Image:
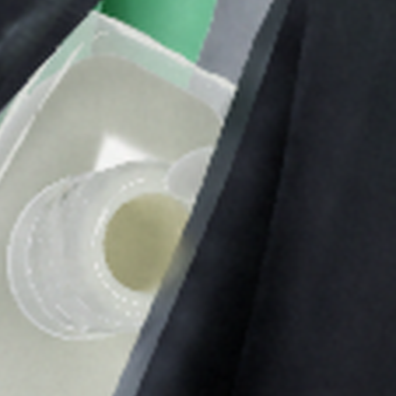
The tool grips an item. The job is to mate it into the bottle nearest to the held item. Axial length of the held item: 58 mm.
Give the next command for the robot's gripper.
Swing the item's rear end 6.6° up in the image, pivoting on its leading end. Shift the item 3.7 mm down in the image. Then push it straight in.
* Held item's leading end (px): x=182, y=175
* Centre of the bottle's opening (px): x=152, y=241
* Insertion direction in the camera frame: [-0.47, 0.25, 0.85]
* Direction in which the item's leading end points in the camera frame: [-0.52, 0.14, 0.84]
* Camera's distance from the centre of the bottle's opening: 12.6 cm
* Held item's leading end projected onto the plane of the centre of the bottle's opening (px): x=138, y=189
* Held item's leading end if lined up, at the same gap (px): x=196, y=230
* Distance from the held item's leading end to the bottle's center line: 3.7 mm
